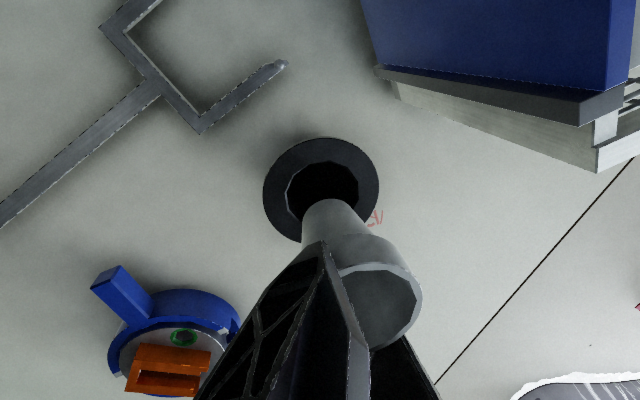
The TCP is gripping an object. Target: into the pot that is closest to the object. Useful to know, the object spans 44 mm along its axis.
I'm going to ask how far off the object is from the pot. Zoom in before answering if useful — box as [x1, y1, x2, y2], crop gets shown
[170, 90, 430, 350]
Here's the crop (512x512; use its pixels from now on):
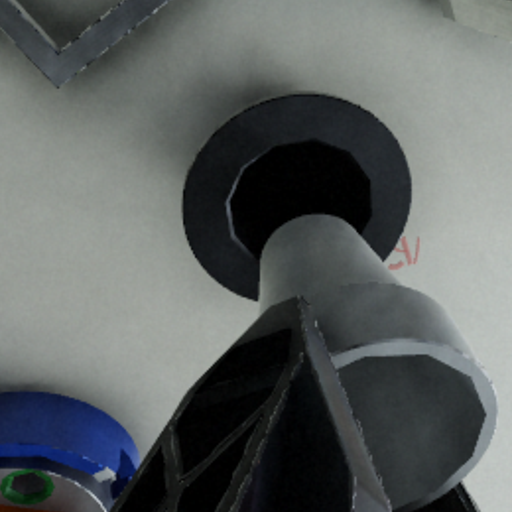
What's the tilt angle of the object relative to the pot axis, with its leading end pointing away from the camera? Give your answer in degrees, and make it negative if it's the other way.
-1
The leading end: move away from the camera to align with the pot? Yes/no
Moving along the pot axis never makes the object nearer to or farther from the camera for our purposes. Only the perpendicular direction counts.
No
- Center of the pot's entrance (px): (300,209)
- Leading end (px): (312,259)
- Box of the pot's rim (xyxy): [229, 142, 368, 270]
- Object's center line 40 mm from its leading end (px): (367,418)
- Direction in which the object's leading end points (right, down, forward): [-0.16, -0.47, 0.87]
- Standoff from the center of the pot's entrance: 16.3 mm
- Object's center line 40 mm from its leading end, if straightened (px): (372,412)
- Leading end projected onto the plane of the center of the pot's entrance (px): (297,221)
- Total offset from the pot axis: 2.9 mm
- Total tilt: 2°
